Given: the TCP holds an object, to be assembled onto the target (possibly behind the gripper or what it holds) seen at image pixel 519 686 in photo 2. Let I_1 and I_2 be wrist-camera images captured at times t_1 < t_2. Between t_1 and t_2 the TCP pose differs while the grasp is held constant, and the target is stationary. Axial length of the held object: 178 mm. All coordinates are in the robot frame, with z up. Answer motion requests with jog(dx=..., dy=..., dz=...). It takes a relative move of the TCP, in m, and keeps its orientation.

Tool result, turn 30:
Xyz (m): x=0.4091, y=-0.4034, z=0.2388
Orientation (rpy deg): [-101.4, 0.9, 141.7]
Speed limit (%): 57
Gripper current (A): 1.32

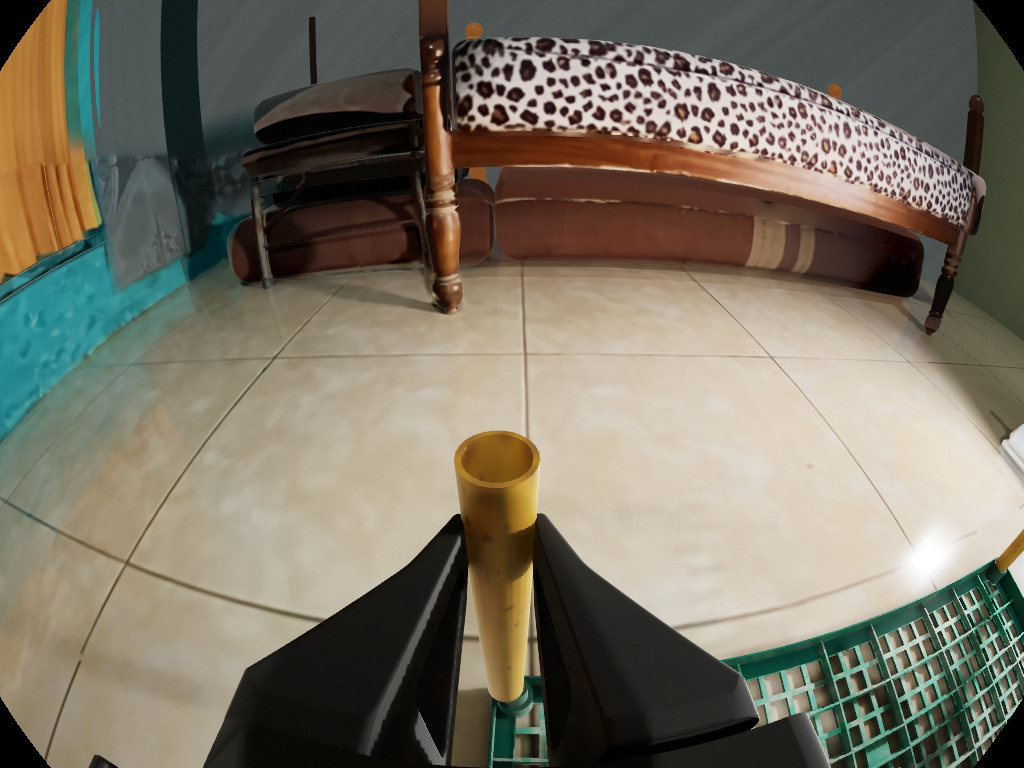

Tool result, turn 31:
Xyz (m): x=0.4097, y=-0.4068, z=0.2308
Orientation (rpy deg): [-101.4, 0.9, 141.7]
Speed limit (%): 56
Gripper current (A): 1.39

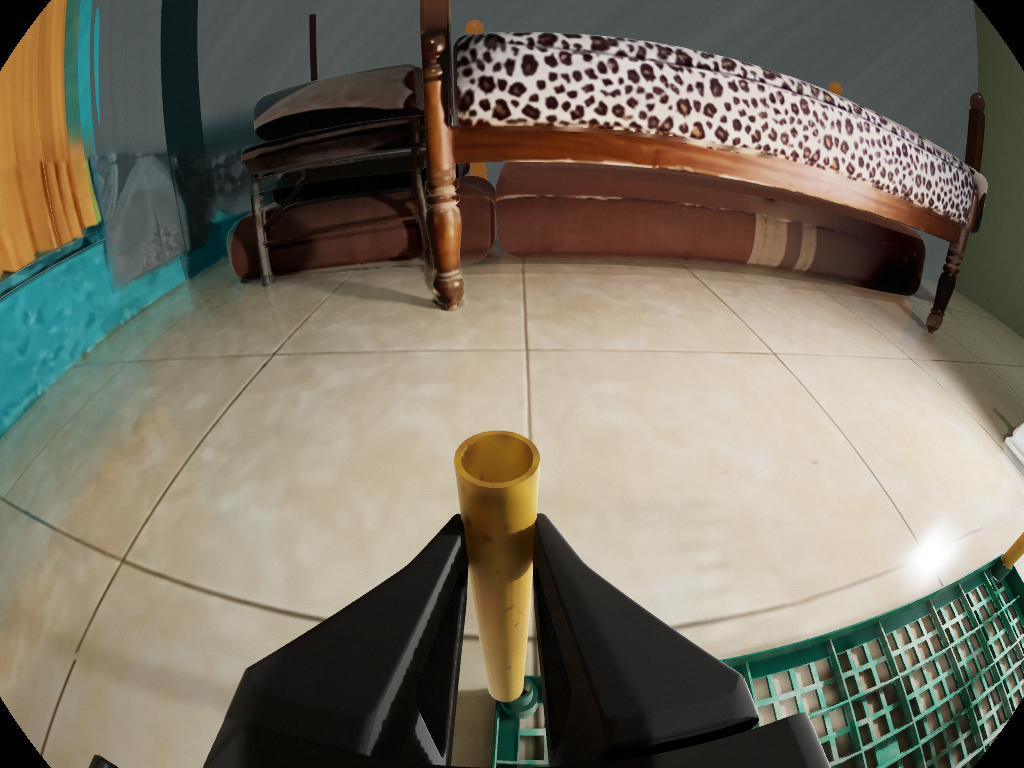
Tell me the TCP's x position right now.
0.4097 m
